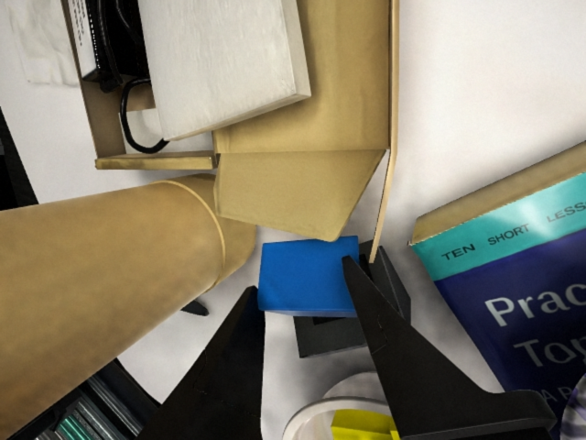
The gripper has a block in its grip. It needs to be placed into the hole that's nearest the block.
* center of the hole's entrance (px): (339, 288)
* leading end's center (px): (323, 284)
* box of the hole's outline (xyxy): [303, 253, 382, 325]
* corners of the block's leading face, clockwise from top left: (294, 257), (356, 253), (358, 317), (291, 316)
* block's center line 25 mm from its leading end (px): (308, 274)
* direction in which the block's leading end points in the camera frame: [0.38, 0.39, 0.84]
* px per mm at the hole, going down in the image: 1.6
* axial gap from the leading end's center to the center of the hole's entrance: 24 mm
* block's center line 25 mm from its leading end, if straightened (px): (306, 274)
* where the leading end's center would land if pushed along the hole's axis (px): (336, 293)
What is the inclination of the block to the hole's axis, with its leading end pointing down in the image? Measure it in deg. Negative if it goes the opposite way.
-1
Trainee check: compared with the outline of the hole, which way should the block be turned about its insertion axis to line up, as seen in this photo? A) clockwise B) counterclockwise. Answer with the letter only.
B
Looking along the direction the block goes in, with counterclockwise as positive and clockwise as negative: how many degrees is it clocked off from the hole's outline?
-14°
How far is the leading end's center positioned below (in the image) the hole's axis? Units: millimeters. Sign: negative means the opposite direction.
2
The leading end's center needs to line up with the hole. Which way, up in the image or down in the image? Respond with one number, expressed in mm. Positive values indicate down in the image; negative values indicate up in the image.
-2
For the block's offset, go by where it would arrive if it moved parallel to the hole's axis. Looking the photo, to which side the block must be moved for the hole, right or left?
Right
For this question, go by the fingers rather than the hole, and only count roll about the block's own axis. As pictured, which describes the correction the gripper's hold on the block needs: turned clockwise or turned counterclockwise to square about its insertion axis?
It needs to be turned counterclockwise.
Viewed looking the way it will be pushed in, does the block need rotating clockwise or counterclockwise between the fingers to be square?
counterclockwise
